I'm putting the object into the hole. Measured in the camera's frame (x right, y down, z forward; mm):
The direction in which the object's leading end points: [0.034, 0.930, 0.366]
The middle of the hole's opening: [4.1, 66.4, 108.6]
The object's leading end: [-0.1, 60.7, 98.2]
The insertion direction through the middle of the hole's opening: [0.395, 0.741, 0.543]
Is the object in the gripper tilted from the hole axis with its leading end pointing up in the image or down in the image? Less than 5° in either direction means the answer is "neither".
Down
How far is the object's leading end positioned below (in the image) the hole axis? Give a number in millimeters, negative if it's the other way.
5.0
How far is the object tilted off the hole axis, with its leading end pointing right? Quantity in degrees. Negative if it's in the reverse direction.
-21
